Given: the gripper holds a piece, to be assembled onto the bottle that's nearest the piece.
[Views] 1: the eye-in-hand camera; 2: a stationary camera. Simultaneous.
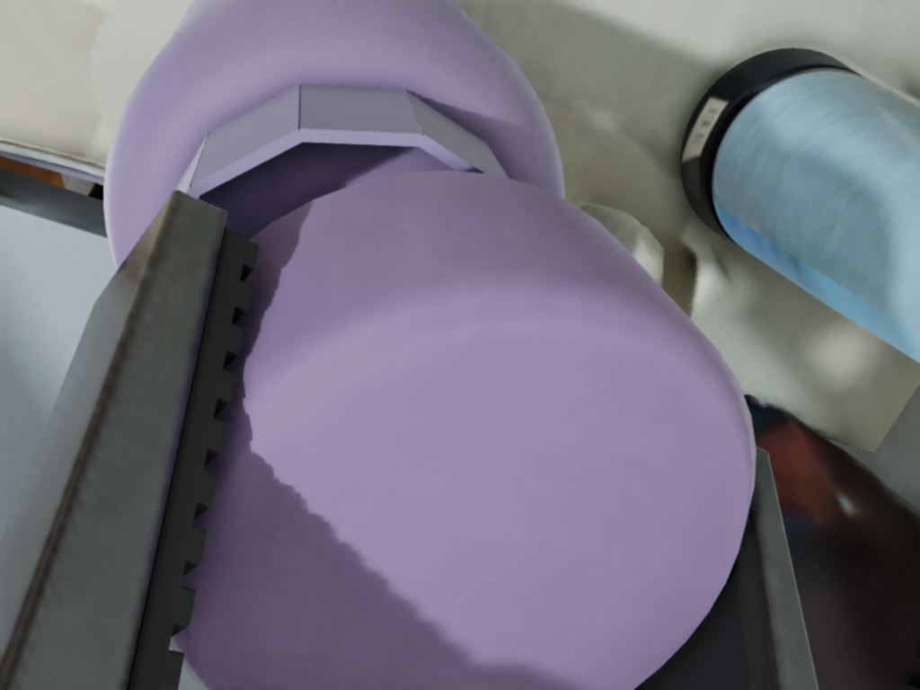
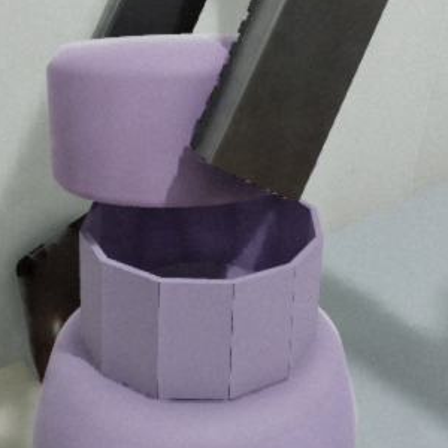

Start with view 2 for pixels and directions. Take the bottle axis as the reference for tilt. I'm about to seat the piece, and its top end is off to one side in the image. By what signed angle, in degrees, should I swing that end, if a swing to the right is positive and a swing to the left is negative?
3.0°
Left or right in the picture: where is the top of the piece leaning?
Left
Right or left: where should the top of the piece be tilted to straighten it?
right
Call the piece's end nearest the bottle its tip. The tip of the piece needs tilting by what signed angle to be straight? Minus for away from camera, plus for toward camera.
-7.5°
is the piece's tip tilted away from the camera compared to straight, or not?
no
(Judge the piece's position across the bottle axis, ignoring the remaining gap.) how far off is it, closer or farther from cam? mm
farther, 7.1 mm
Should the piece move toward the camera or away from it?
toward
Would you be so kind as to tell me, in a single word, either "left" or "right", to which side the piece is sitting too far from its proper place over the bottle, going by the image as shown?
left
